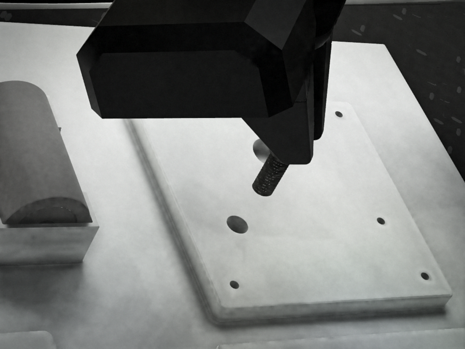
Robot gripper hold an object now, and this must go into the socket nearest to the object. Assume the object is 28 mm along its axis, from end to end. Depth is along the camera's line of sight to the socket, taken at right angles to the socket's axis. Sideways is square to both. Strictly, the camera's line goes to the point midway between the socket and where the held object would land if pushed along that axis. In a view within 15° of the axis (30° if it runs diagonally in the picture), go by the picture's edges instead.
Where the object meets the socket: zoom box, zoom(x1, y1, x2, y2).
zoom(170, 110, 340, 280)
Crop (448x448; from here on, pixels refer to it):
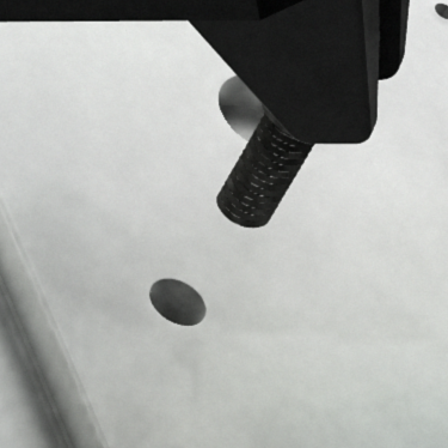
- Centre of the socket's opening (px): (178, 301)
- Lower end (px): (242, 208)
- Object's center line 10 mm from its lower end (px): (271, 160)
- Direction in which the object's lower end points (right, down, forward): [-0.38, 0.67, 0.64]
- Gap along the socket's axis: 31.3 mm
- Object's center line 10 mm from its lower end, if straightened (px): (271, 160)
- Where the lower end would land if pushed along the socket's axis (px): (157, 350)
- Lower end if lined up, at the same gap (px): (263, 160)
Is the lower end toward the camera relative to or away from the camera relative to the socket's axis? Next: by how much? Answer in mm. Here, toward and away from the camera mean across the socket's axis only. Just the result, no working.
11.7 mm toward
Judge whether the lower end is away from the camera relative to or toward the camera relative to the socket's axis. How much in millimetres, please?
11.7 mm toward
